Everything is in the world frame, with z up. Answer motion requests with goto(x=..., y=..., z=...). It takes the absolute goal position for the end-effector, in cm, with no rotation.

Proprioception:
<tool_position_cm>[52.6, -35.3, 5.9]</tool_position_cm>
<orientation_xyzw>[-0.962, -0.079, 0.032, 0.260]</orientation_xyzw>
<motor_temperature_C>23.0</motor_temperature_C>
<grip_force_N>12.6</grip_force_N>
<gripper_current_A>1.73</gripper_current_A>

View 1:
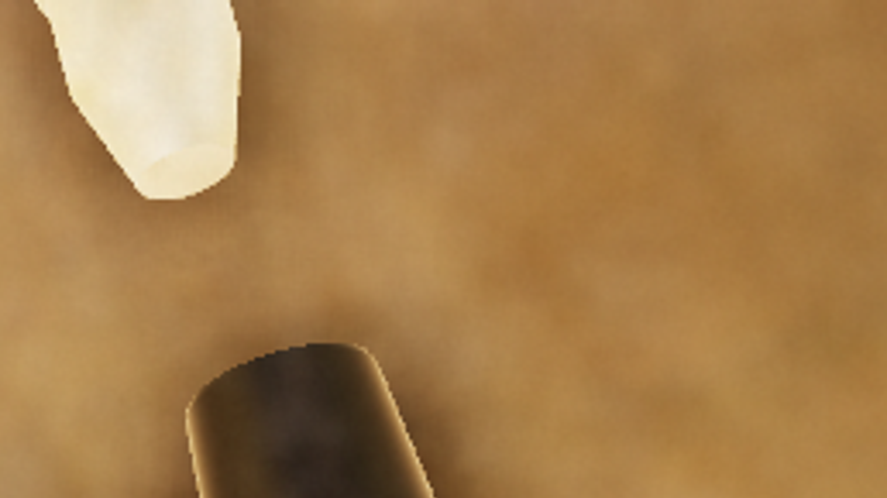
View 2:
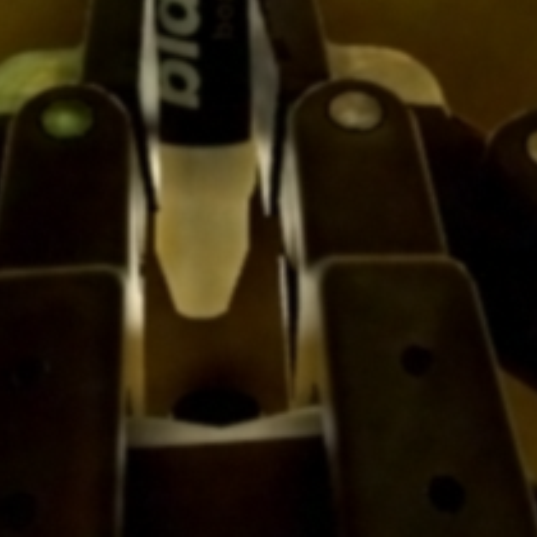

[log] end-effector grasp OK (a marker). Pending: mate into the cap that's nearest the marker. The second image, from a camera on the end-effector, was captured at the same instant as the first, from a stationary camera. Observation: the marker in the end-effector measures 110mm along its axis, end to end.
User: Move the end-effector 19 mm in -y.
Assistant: goto(x=52.6, y=-37.2, z=5.9)
